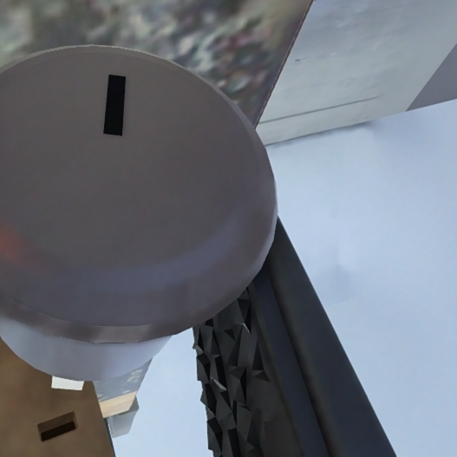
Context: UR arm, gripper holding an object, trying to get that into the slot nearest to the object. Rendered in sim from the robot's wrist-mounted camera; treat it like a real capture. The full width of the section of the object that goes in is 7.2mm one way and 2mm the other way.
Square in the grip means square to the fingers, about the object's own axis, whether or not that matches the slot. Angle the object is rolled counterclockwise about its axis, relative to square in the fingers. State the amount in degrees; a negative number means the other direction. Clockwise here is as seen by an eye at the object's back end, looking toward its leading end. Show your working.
Across its leading end, its midline runs from [51, 383] to [82, 386]
Square in the fingers, that would run from [51, 384] to [82, 385]
So it's rolled about 2° clockwise
Final answer: -2

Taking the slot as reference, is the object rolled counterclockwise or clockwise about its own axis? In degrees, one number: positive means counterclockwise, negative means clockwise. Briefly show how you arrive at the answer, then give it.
Across its leading end, its midline runs from [51, 383] to [82, 386]
Matched to the slot, that would run from [52, 389] to [81, 379]
So it's rolled about 22° clockwise
Final answer: -22

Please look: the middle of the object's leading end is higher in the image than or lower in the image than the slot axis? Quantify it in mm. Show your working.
Leading end at [67, 384], slot at [57, 426]
Gap along the axis ≈ 3.6 mm
Pushed straight in, it lands at [67, 387]
Its miss has a component of 38.8 px up in the image
Scale that way ≈ 4.75 px/mm
Offset = 38.8 / 4.75 = 8.2 mm
Final answer: Higher, 8.2 mm

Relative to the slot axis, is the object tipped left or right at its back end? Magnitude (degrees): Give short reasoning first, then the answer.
Leading end at [67, 384]
50 mm back along its center line: [82, 301]
If it were straight, that would be at [65, 323]
The difference has a component of 16.1 px right
At about 6.18 px/mm, that's 16.1 / 6.18 = 2.6 mm
Its back end leans asin(2.6 / 50) = 3° that way, so its leading end points left
Final answer: Right, 3°

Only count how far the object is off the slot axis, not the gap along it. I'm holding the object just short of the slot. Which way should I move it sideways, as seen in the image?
Left.

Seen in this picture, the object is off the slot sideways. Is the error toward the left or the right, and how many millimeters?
Toward the right, 1.7 mm

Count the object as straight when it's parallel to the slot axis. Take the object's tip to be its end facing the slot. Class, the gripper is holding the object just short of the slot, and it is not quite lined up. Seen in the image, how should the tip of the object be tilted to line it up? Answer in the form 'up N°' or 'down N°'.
up 4°

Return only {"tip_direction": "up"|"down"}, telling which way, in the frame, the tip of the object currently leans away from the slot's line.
{"tip_direction": "down"}
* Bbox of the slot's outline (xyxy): [36, 410, 78, 442]
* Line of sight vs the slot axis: 7°
